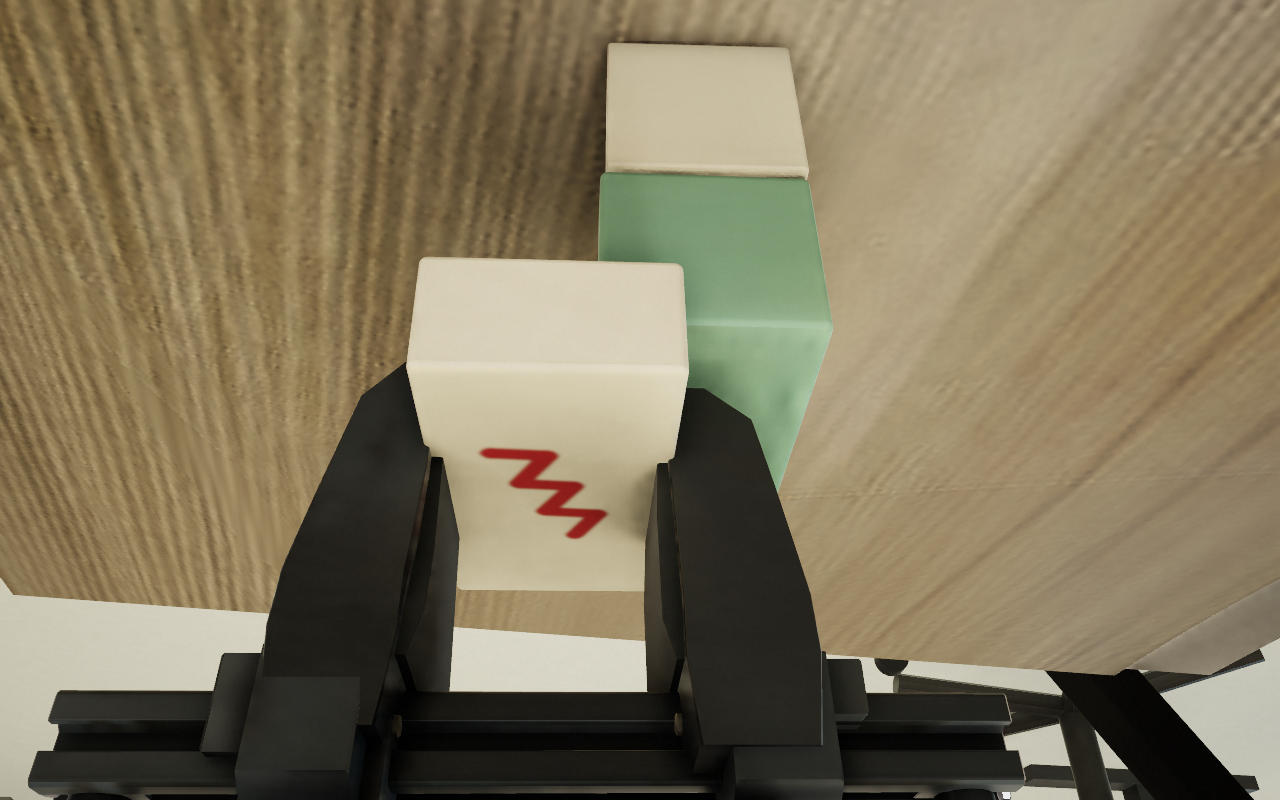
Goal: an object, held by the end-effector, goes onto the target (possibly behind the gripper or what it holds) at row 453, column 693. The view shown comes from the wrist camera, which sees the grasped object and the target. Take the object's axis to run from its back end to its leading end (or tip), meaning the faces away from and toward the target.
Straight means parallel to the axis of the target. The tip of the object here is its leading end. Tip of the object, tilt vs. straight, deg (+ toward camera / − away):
2.6°
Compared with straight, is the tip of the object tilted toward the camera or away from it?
The tip is tilted 2.6° toward the camera.
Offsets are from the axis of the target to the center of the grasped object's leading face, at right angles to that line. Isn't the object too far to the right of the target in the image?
No
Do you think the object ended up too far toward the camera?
Yes
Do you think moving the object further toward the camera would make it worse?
Yes
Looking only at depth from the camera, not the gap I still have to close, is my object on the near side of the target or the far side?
It's on the near side.
